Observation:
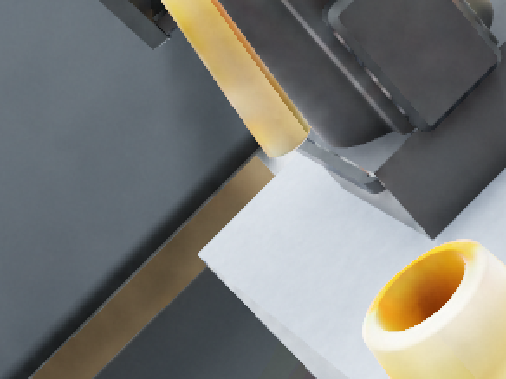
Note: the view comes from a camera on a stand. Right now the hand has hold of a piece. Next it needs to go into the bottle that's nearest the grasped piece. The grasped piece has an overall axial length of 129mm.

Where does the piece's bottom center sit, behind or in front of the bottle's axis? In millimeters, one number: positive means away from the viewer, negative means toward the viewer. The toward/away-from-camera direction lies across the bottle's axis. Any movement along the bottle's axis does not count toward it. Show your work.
Bottom at (293, 146), bottle at (420, 291)
Gap along the axis ≈ 27.2 mm
Pushed straight in, it lands at (417, 282)
Its miss has a component of 9.0 px away from the viewer
Scale that way ≈ 3.5 px/mm
Offset = 9.0 / 3.5 = 2.6 mm
=> 2.6
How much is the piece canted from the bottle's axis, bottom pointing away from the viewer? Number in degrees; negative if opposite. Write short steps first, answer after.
Bottom at (293, 146)
20 mm back along its center line: (194, 31)
If it were straight, that would be at (195, 38)
The difference has a component of 7.6 px away from the viewer
At about 2.47 px/mm, that's 7.6 / 2.47 = 3.1 mm
Its upper end leans asin(3.1 / 20) = 9° that way, so its bottom points toward the viewer
=> -9
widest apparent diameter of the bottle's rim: 107 px
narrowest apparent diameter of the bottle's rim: 51 px
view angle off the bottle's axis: 61°
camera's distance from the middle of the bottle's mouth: 25.8 cm
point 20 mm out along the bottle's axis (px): (330, 192)
